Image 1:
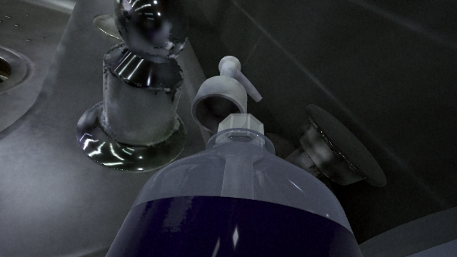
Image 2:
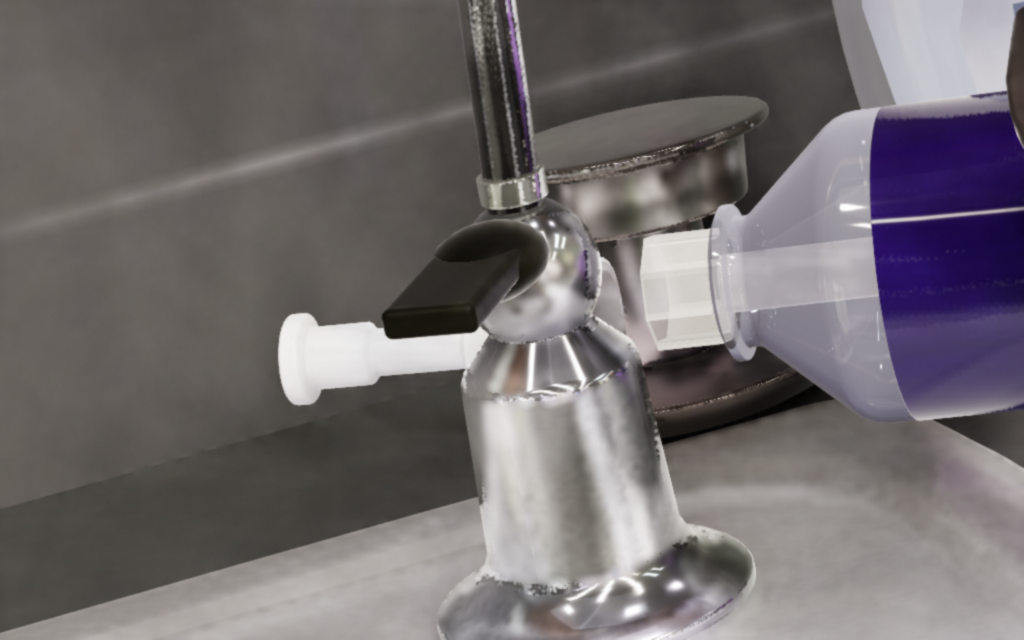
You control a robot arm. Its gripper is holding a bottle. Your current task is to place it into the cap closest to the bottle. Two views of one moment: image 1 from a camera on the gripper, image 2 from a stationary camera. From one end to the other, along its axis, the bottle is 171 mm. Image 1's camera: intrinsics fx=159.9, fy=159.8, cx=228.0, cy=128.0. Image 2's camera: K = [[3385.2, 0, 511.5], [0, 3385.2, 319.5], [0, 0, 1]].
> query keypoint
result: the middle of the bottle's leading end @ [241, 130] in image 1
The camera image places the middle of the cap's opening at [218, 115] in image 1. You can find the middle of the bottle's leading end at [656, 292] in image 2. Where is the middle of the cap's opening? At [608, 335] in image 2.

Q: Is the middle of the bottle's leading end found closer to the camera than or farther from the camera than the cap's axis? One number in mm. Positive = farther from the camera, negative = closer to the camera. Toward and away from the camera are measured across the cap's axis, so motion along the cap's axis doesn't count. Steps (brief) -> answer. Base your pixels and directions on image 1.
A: Image 1: leading end at [241, 130], cap at [218, 115]
Image 2: leading end at [656, 292], cap at [608, 335]
Let g be the gap along the axis, d the offset away from image 1's camera, and s the offset to the right in image 1
s ≈ 10.5 mm
In image 1 it looks 3.4 mm out along the axis: 0.67 g + 0.74 d - 0.09 s = 3.4
In image 2 it looks 7.7 mm out along the axis: 0.97 g + 0.15 d + 0.19 s = 7.7
Solving: g = 5.8 mm, d = 0.6 mm
Answer: 0.6

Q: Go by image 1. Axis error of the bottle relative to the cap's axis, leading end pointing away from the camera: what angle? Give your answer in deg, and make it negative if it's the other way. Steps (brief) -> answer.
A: Leading end at [241, 130]
30 mm back along its center line: [236, 206]
If it were straight, that would be at [234, 207]
The difference has a component of 1.9 px closer to the camera
At about 1.37 px/mm, that's 1.9 / 1.37 = 1.4 mm
Its tail end leans asin(1.4 / 30) = 3° that way, so its leading end points farther from the camera
Answer: 3

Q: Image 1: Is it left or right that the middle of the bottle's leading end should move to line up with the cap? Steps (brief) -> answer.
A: Leading end at [241, 130], cap at [218, 115]
Gap along the axis ≈ 5.9 mm
Pushed straight in, it lands at [241, 120]
Its miss has a component of 24.3 px right
Scale that way ≈ 2.32 px/mm
Offset = 24.3 / 2.32 = 10.5 mm
Answer: left
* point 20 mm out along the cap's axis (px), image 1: [208, 153]
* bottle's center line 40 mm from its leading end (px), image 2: [913, 263]
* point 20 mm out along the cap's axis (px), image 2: [737, 327]
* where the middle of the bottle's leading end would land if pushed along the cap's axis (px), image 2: [619, 295]
